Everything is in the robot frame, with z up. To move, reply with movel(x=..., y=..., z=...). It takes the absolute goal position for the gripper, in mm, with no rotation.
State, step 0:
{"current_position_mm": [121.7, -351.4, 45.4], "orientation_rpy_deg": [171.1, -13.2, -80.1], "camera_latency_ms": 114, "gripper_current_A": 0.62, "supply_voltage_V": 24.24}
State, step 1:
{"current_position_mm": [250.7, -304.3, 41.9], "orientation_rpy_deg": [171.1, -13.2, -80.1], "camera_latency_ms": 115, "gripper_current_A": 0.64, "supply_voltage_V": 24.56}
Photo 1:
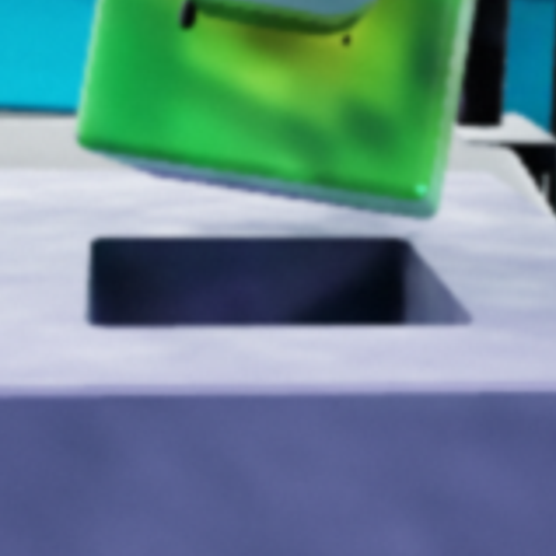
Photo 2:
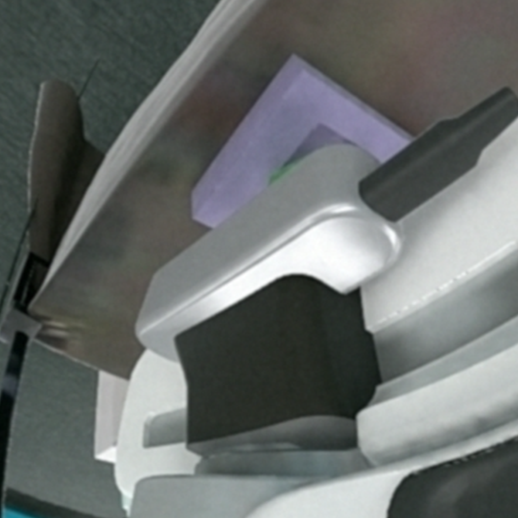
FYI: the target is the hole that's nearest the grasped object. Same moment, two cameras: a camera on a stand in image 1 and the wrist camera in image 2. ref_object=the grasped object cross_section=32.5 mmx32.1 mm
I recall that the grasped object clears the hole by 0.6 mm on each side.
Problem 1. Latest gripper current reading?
0.64 A
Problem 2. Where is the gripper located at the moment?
[250.7, -304.3, 41.9]
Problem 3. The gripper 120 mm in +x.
movel(x=370.7, y=-304.3, z=41.9)
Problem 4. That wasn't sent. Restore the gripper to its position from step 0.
movel(x=121.7, y=-351.4, z=45.4)
